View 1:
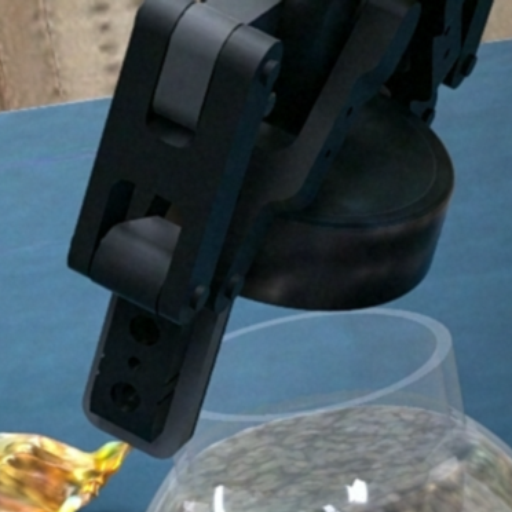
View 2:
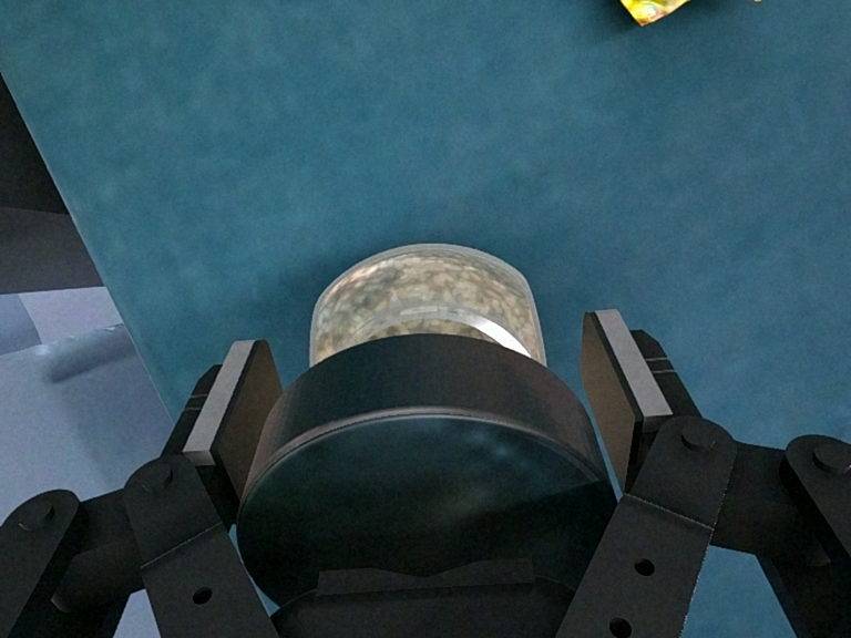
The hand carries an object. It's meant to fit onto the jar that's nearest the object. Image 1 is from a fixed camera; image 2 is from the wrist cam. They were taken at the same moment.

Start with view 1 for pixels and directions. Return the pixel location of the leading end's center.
(273, 219)
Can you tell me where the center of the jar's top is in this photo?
(304, 362)
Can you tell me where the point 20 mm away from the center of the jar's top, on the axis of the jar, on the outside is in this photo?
(287, 271)
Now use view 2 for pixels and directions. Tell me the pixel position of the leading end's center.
(428, 467)
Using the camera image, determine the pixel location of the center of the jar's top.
(431, 425)
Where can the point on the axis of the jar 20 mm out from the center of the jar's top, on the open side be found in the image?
(431, 451)
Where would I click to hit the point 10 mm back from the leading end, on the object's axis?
(428, 508)
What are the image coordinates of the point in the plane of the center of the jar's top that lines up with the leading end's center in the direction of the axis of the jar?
(429, 422)
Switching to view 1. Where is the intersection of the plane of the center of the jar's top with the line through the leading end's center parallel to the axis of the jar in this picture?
(300, 363)
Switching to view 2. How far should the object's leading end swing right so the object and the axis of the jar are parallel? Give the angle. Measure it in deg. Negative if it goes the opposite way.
1
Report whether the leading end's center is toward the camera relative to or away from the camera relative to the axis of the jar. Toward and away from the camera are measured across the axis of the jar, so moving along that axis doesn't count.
Toward
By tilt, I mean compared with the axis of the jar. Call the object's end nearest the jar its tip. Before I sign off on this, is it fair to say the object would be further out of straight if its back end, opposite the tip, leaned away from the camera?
Yes
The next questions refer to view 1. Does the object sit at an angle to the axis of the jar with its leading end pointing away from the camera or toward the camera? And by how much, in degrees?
16° away
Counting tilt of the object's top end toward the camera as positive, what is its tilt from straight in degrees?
16°
